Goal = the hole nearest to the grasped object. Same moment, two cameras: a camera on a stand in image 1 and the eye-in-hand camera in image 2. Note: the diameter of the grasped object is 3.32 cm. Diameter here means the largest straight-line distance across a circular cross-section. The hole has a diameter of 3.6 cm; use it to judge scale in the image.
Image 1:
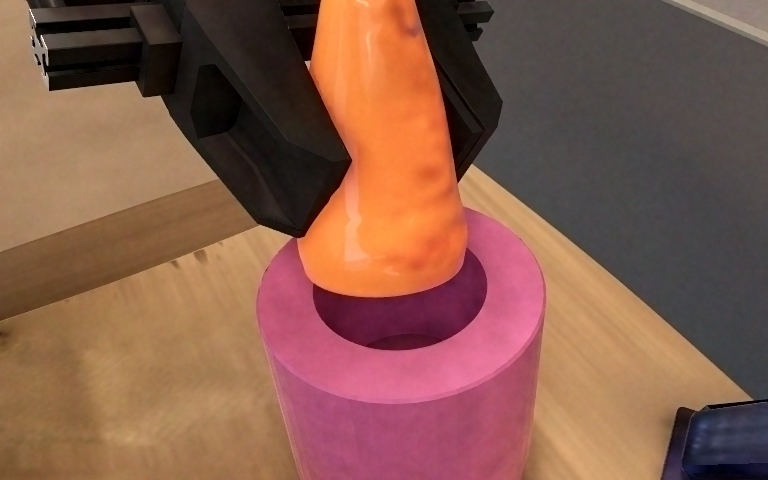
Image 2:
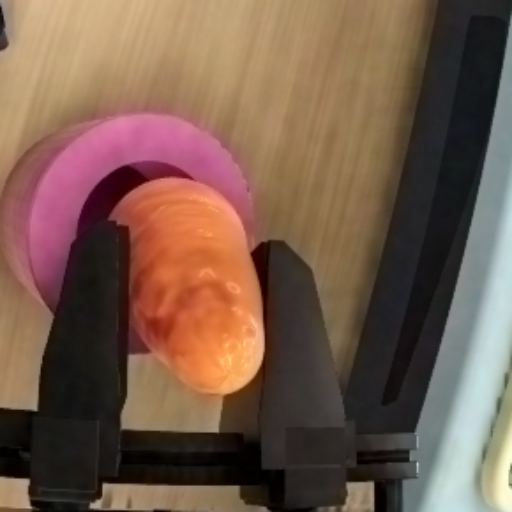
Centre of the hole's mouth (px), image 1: (399, 283)
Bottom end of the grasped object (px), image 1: (384, 267)
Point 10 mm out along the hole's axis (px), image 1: (396, 247)
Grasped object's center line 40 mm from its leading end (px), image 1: (371, 62)
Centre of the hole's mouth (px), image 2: (148, 235)
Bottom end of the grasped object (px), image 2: (169, 241)
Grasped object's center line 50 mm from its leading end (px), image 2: (216, 347)
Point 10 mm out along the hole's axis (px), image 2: (164, 240)
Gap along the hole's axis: 5.9 mm
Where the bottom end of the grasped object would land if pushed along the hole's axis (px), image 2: (159, 238)
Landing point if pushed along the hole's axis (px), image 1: (386, 289)
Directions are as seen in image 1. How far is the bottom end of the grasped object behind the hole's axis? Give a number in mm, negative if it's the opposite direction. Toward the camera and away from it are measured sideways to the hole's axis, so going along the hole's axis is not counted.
-1.2
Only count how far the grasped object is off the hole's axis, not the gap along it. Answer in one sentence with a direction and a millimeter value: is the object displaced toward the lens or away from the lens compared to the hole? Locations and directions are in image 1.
It is displaced 1.2 mm toward the lens.
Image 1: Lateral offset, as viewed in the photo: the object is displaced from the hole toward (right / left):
Left
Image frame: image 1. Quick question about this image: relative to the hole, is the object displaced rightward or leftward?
It's displaced leftward.
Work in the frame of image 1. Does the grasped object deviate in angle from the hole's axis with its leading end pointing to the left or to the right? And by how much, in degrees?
Left, 1°
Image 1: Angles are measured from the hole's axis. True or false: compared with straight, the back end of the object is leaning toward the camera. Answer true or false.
false
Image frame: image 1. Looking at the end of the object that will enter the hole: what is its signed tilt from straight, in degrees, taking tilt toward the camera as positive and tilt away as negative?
19°
